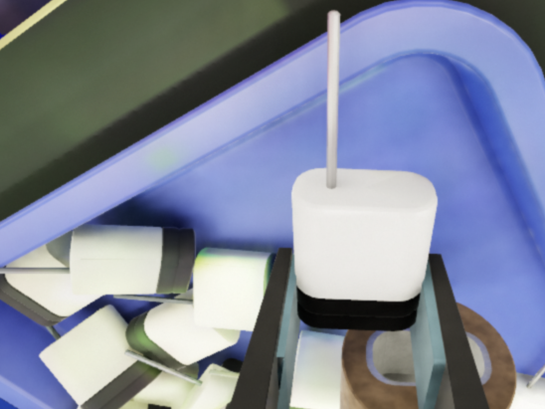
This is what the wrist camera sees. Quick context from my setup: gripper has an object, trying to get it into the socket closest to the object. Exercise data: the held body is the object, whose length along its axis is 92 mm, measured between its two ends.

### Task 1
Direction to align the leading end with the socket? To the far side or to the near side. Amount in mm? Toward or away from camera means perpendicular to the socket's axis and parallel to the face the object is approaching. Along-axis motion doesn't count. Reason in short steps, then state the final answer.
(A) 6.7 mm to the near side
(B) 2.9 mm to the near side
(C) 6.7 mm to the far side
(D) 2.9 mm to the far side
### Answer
Leading end at (357, 305), socket at (427, 355)
Gap along the axis ≈ 27.6 mm
Pushed straight in, it lands at (353, 358)
Its miss has a component of 15.4 px to the near side
Scale that way ≈ 2.3 px/mm
Offset = 15.4 / 2.3 = 6.7 mm
Answer: C
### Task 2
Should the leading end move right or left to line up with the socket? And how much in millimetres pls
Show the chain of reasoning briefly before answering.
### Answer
Leading end at (357, 305), socket at (427, 355)
Gap along the axis ≈ 27.6 mm
Pushed straight in, it lands at (353, 358)
Its miss has a component of 73.0 px left
Scale that way ≈ 2.78 px/mm
Offset = 73.0 / 2.78 = 26.3 mm
Answer: 26.3 mm right
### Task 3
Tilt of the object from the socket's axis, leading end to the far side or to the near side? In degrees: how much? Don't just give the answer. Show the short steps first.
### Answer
Leading end at (357, 305)
50 mm back along its center line: (365, 176)
If it were straight, that would be at (365, 176)
The difference has a component of 0.2 px to the far side
At about 2.03 px/mm, that's 0.2 / 2.03 = 0.1 mm
Its rear end leans asin(0.1 / 50) = 0° that way
Answer: 0°
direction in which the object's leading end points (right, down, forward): [-0.04, 0.82, 0.57]
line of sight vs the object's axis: 43°
